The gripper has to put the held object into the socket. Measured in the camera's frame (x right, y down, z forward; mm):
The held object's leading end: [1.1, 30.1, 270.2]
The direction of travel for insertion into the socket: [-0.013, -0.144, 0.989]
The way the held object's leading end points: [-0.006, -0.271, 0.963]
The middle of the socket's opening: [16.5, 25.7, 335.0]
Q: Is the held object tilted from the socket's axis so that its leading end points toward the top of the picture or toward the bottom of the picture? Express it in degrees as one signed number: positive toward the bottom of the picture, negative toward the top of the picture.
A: -7
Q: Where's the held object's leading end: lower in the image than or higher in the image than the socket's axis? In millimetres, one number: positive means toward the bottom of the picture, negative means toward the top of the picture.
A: -5.0
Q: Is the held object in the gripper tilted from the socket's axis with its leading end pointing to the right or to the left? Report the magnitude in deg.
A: 0°
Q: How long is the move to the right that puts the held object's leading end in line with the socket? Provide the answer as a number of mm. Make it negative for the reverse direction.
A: 16.3
